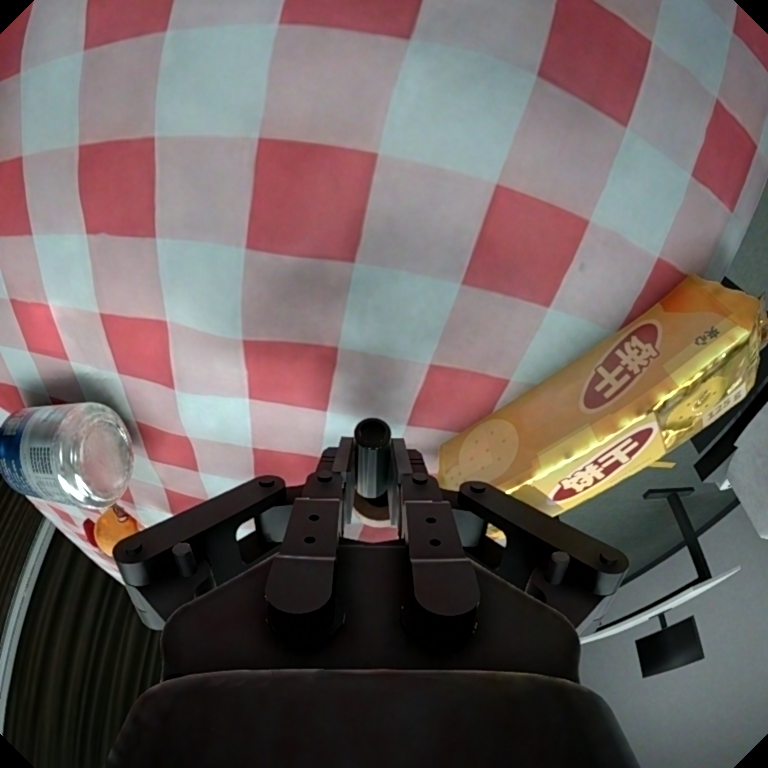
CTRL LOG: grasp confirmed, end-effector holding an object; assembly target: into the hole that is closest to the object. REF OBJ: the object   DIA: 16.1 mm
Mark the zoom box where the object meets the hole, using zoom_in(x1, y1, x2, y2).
zoom_in(300, 390, 420, 510)
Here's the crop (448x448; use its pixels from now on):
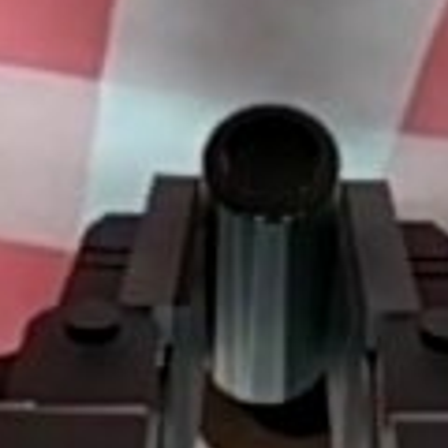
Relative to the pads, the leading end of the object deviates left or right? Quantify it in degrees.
0°
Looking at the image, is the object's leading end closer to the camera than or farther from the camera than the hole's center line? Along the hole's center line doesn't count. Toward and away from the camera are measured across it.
closer
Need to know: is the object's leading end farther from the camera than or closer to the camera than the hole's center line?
closer
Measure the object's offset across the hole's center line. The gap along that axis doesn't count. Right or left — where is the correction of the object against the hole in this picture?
Right
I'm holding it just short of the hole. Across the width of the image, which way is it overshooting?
To the left.
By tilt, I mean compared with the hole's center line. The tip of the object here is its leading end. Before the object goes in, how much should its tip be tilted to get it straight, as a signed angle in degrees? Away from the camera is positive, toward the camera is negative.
+8°
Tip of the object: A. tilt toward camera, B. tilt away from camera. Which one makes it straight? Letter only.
B
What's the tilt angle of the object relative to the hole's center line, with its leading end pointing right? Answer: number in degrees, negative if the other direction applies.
1
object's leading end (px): [265, 345]
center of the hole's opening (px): [299, 373]
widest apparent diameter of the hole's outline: 132 px
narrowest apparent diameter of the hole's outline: 124 px
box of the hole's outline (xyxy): [233, 311, 365, 436]
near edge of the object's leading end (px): [260, 404]
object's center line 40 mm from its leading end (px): [270, 176]
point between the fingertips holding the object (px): [269, 276]
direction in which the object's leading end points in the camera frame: [-0.04, 0.66, 0.75]
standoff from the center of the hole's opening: 15.2 mm
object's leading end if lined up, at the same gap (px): [303, 341]
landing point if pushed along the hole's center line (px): [264, 377]
